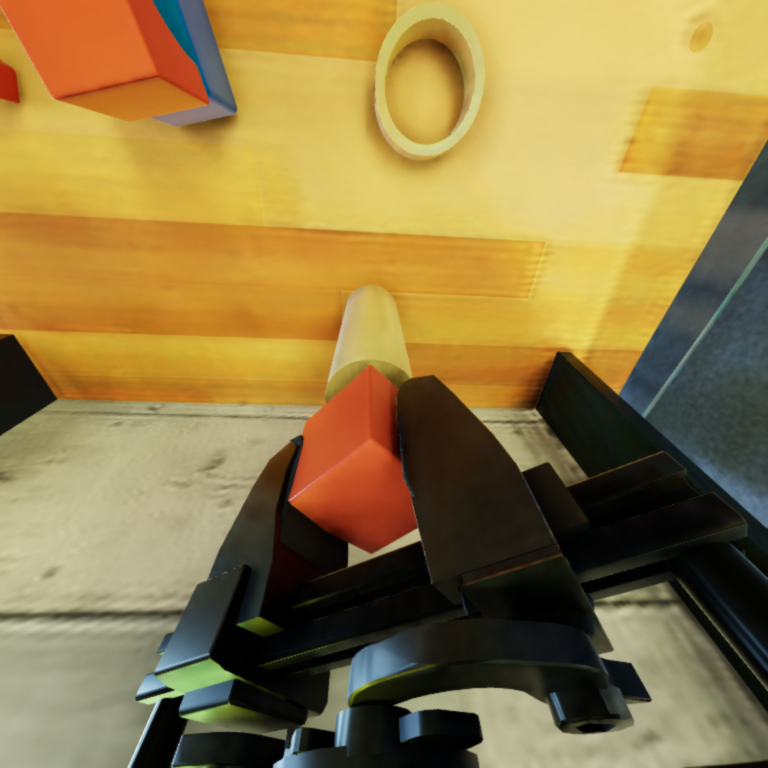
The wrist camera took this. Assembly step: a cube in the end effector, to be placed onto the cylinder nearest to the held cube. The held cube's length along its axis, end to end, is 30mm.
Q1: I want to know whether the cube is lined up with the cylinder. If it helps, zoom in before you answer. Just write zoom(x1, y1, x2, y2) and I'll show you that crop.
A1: zoom(240, 300, 510, 570)
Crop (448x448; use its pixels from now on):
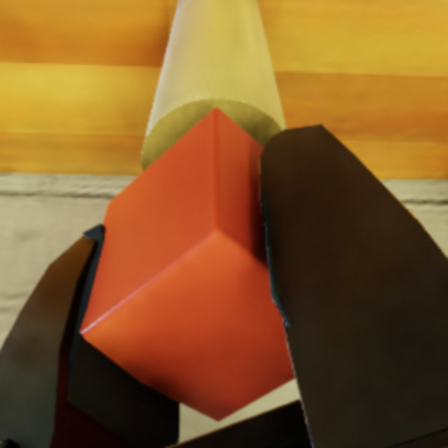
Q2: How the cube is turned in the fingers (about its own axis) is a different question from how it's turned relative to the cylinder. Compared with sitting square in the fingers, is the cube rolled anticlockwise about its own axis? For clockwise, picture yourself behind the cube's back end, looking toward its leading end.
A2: Yes
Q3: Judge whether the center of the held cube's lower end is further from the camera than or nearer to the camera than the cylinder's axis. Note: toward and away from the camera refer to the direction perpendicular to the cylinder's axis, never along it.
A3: Further
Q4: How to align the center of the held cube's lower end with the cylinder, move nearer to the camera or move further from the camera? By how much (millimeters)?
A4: 5.1 mm nearer
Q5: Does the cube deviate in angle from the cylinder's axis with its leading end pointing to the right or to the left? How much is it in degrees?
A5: 0°
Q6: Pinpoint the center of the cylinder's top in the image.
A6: x=217, y=165
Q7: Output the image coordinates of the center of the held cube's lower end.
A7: x=217, y=201
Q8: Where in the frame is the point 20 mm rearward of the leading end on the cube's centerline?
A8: x=217, y=283
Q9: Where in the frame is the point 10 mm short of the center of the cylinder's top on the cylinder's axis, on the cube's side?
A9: x=216, y=198
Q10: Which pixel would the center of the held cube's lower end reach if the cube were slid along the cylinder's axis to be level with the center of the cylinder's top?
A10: x=217, y=186
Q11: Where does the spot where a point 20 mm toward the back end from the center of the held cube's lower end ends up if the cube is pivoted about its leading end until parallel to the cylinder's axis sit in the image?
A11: x=217, y=284
